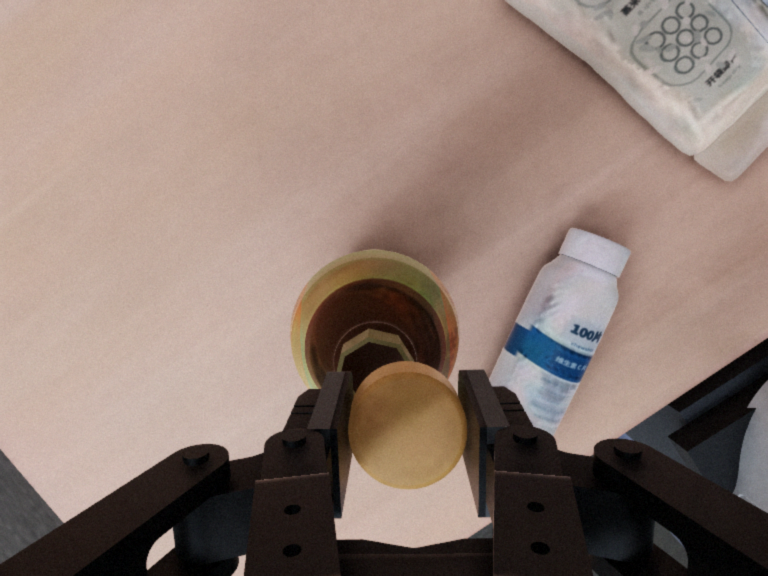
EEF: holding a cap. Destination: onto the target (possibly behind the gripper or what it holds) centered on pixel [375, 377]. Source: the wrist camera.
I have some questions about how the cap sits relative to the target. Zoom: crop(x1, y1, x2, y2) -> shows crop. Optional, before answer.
crop(320, 350, 530, 560)
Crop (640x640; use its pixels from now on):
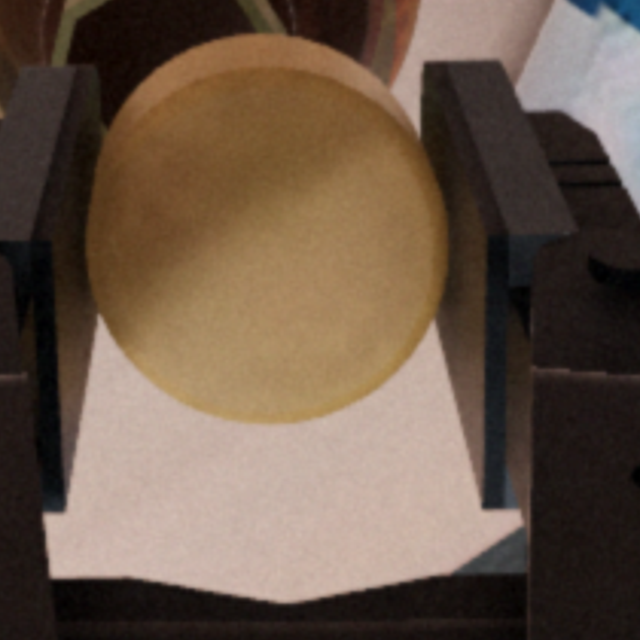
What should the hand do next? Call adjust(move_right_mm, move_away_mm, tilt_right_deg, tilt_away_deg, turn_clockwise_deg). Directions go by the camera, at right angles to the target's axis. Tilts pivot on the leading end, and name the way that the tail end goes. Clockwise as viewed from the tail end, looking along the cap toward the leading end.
adjust(-8.3, -6.4, 1, 5, 0)
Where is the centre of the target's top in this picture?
[168, 84]
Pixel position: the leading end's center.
[261, 197]
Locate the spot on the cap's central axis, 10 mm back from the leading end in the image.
[264, 230]
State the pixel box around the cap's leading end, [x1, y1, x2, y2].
[93, 30, 430, 361]
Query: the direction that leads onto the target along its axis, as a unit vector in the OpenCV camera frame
[-0.01, -0.13, 0.99]
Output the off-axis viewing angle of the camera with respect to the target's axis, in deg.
17°
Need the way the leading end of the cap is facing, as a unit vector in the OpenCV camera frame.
[0.02, -0.06, 1.00]
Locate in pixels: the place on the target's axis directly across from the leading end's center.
[167, 135]
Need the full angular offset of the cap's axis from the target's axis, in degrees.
5°
